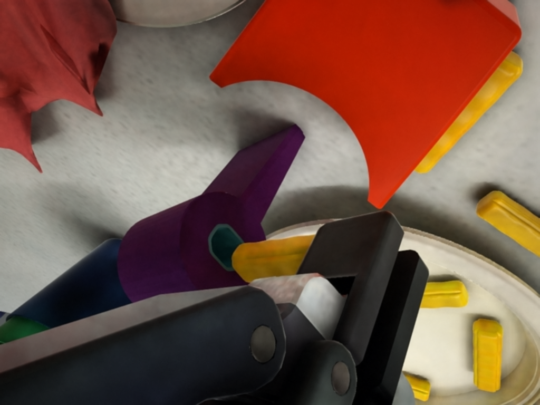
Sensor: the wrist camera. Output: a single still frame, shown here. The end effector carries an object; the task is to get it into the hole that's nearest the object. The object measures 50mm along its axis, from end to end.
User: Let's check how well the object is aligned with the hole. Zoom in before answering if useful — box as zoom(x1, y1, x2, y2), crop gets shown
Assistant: zoom(180, 200, 330, 350)
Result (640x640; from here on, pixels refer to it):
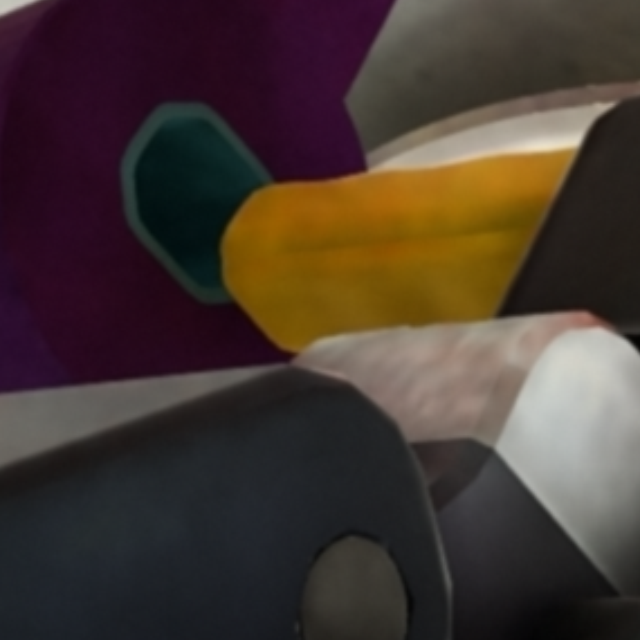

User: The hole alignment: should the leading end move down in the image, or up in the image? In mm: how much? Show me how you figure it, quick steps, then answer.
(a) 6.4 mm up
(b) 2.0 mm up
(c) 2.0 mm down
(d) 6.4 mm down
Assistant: Leading end at (270, 270), hole at (203, 202)
Gap along the axis ≈ 5.9 mm
Pushed straight in, it lands at (219, 282)
Its miss has a component of 81.5 px down in the image
Scale that way ≈ 12.82 px/mm
Offset = 81.5 / 12.82 = 6.4 mm
So: a

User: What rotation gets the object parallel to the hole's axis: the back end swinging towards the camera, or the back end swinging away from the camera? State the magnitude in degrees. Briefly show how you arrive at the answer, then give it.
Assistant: If it were straight, the object would be seen about 44° from end-on
It's seen about 41° from end-on
Its back end leans 44 - 41 = 3° towards the camera, so its leading end points away from the camera
So: 3° away

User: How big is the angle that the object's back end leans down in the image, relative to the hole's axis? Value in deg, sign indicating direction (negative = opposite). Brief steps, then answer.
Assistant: Leading end at (270, 270)
20 mm back along its center line: (458, 251)
If it were straight, that would be at (463, 224)
The difference has a component of 24.8 px down in the image
At about 14.54 px/mm, that's 24.8 / 14.54 = 1.7 mm
Its back end leans asin(1.7 / 20) = 5° that way, so its leading end points up in the image
So: 5
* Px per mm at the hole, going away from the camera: 9.5
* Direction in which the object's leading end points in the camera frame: [-0.69, 0.16, 0.71]
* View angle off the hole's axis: 42°
